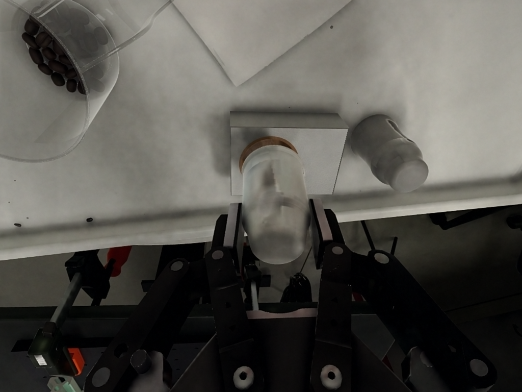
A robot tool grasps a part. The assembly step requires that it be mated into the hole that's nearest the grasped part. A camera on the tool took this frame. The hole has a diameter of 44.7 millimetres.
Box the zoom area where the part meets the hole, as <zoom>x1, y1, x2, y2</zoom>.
<zoom>150, 90, 390, 330</zoom>
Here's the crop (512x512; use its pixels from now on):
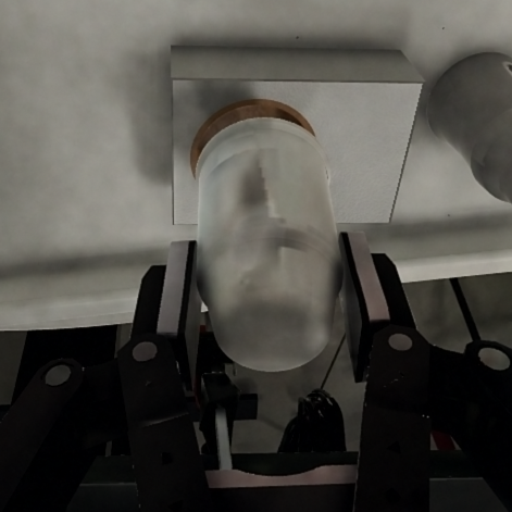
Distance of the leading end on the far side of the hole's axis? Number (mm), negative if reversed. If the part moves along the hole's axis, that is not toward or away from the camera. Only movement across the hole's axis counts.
-13.4
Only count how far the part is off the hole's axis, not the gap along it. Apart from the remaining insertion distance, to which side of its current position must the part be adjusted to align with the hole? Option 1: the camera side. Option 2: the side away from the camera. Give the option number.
2
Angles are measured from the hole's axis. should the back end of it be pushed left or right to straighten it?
right
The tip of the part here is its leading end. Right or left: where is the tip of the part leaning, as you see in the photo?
right
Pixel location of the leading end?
(262, 175)
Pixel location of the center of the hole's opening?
(254, 158)
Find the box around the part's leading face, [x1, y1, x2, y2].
[195, 116, 329, 227]
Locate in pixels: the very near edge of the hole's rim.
(242, 106)
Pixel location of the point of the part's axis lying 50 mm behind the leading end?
(269, 280)
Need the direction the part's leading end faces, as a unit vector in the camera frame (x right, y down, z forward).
[-0.01, -0.62, 0.78]
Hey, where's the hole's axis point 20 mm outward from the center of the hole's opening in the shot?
(260, 186)
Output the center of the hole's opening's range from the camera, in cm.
24.2 cm
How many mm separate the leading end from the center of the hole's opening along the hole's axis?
33.9 mm
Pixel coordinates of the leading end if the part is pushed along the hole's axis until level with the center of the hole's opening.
(251, 127)
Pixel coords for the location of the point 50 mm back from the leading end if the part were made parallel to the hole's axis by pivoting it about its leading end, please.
(285, 275)
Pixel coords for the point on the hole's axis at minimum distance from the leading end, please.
(265, 208)
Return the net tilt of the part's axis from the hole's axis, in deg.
5.0 degrees
